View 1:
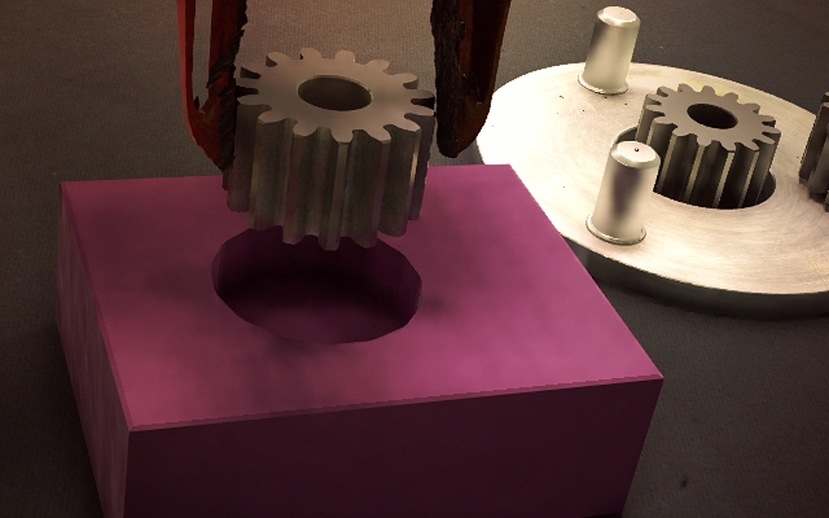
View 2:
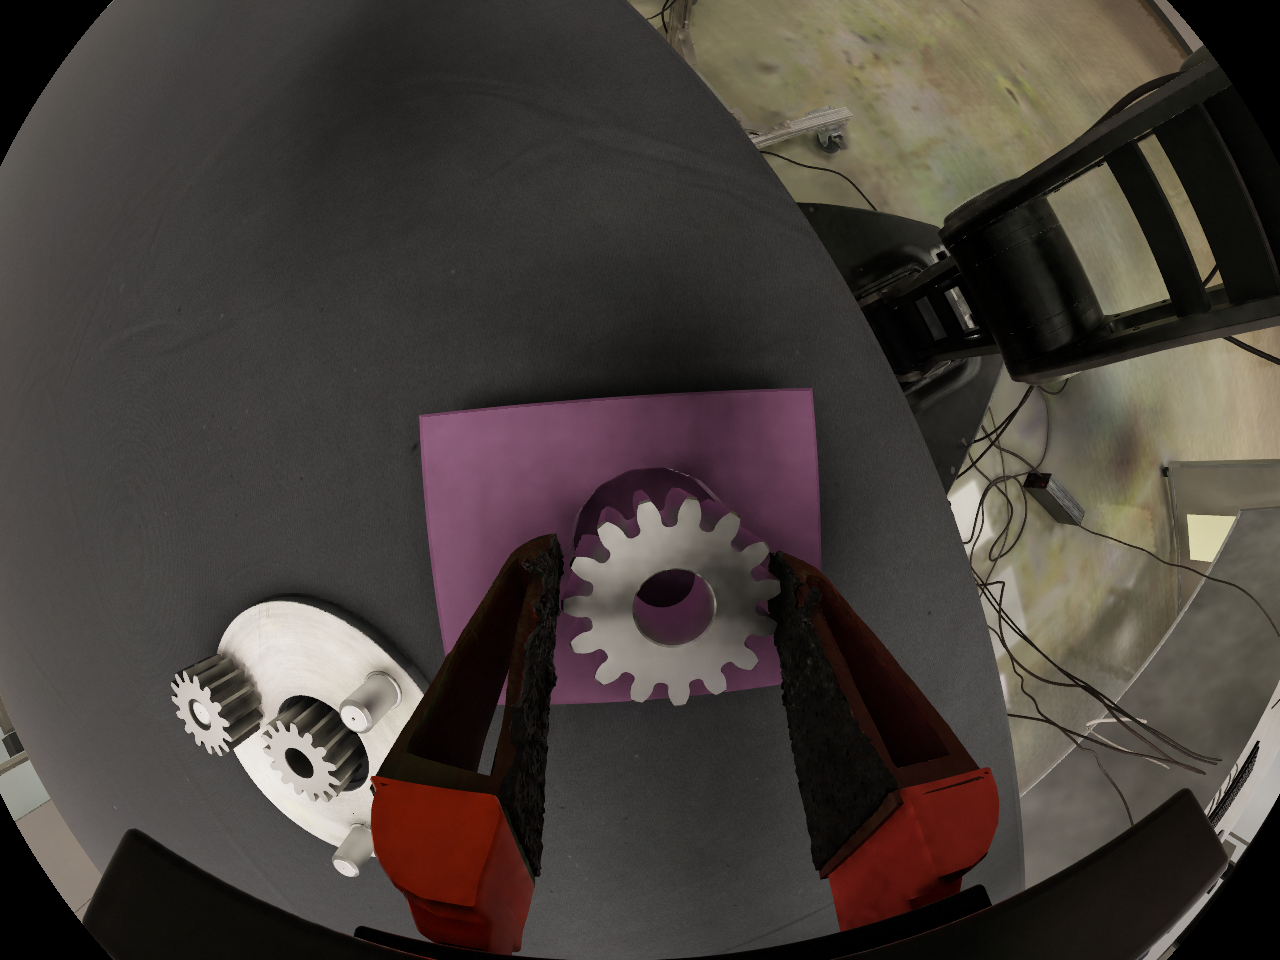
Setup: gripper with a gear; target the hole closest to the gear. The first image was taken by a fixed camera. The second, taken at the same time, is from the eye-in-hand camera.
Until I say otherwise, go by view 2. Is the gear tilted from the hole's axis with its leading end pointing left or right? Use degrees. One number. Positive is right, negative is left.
-1
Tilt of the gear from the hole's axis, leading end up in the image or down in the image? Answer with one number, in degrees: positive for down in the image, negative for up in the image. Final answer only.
-1
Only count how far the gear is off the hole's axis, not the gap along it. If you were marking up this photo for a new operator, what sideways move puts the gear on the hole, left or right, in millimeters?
Left, 1.0 mm
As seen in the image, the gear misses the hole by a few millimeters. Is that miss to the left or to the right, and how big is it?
To the right, 1.0 mm
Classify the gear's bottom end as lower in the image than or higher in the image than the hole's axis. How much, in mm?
lower, 2.1 mm
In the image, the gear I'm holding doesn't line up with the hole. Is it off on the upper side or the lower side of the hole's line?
lower
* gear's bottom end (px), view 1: [322, 197]
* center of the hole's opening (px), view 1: [317, 278]
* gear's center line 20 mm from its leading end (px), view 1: [332, 113]
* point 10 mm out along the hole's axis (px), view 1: [323, 240]
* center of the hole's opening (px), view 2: [653, 552]
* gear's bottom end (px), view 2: [662, 576]
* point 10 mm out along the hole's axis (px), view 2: [655, 559]
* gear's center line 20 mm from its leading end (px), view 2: [671, 601]
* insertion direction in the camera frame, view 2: [-0.03, -0.03, 1.00]
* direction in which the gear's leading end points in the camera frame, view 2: [-0.05, -0.05, 1.00]
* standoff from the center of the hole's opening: 19.7 mm
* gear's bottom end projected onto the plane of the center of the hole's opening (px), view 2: [657, 560]
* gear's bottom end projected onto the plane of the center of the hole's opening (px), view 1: [311, 273]
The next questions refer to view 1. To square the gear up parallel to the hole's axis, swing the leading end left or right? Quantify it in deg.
left, 1°
